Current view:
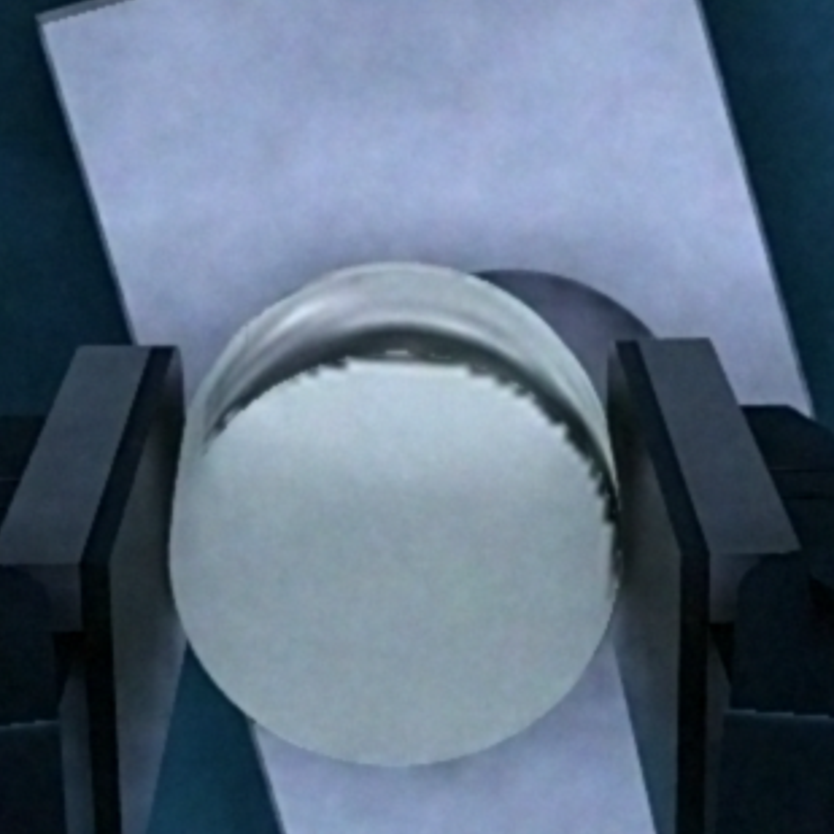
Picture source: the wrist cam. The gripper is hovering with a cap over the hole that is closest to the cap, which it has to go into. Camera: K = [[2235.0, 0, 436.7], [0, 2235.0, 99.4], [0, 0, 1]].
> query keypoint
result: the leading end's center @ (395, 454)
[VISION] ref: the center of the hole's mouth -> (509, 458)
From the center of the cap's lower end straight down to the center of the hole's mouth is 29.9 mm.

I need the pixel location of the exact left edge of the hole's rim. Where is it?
(318, 458)

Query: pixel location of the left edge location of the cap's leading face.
(191, 456)

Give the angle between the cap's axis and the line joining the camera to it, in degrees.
22 degrees

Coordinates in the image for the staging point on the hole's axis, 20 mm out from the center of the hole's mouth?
(519, 519)

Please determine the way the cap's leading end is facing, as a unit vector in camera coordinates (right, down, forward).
[-0.02, -0.23, 0.97]

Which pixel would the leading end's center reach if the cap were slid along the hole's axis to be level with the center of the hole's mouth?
(398, 372)

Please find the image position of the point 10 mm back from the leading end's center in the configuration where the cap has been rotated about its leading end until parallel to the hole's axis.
(394, 489)

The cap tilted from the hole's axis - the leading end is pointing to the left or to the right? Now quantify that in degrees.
left, 1 degree

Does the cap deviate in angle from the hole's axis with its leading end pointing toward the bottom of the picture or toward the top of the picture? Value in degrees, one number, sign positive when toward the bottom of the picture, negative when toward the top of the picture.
-9

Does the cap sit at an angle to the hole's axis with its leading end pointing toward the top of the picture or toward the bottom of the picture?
up

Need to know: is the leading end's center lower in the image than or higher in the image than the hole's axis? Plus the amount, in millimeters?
higher, 8 mm

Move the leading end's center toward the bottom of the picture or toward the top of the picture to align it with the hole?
down
